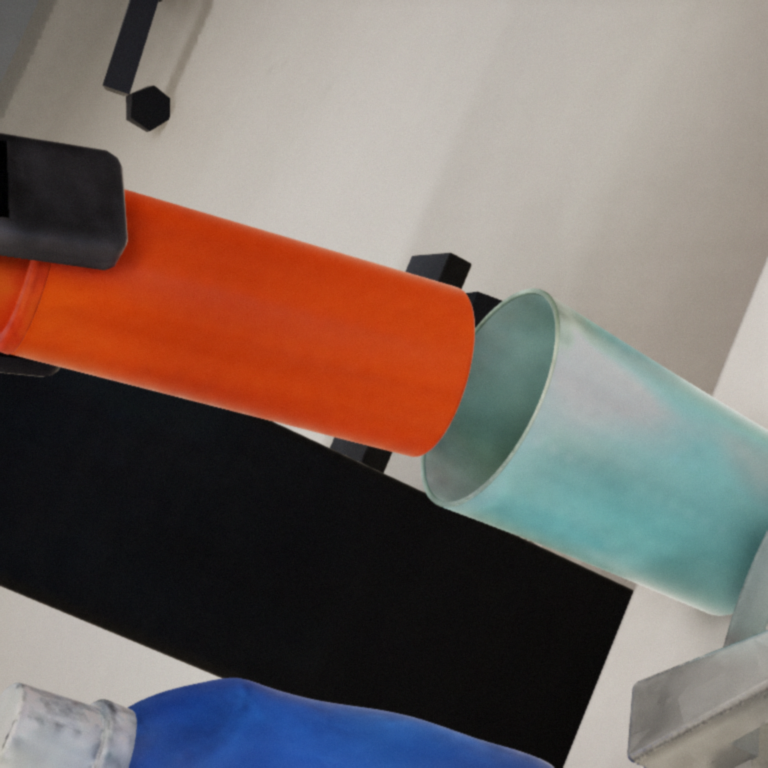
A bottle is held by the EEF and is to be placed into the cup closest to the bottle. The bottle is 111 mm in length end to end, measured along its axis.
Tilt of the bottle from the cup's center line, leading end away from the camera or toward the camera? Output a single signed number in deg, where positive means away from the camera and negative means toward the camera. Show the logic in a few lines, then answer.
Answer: If it were straight, the bottle would be seen about 67° from end-on
It's seen about 69° from end-on
Its back end leans 69 - 67 = 2° away from the camera, so its leading end points toward the camera
Answer: -2

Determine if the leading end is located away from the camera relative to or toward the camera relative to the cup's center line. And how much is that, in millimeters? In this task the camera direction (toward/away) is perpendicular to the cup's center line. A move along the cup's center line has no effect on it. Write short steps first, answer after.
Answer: Leading end at x=437, y=372, cup at x=487, y=396
Gap along the axis ≈ 11.8 mm
Pushed straight in, it lands at x=487, y=397
Its miss has a component of 1.1 px toward the camera
Scale that way ≈ 2.09 px/mm
Offset = 1.1 / 2.09 = 0.5 mm
Answer: toward, 0.5 mm

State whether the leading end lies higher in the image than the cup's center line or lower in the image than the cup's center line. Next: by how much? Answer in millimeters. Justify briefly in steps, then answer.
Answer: Leading end at x=437, y=372, cup at x=487, y=396
Gap along the axis ≈ 11.8 mm
Pushed straight in, it lands at x=487, y=397
Its miss has a component of 1.4 px down in the image
Scale that way ≈ 5.11 px/mm
Offset = 1.4 / 5.11 = 0.3 mm
Answer: lower, 0.3 mm

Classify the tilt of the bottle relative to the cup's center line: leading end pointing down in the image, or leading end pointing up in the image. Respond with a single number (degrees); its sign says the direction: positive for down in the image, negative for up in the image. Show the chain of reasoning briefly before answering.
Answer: Leading end at x=437, y=372
50 mm back along its center line: x=196, y=306
If it were straight, that would be at x=215, y=261
The difference has a component of 48.8 px down in the image
At about 5.38 px/mm, that's 48.8 / 5.38 = 9.1 mm
Its back end leans asin(9.1 / 50) = 10° that way, so its leading end points up in the image
Answer: -10
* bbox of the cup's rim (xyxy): [423, 293, 554, 501]
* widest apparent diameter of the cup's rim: 225 px
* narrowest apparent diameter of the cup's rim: 92 px
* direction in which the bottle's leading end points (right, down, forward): [0.91, 0.25, 0.34]
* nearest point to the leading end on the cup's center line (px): x=437, y=371
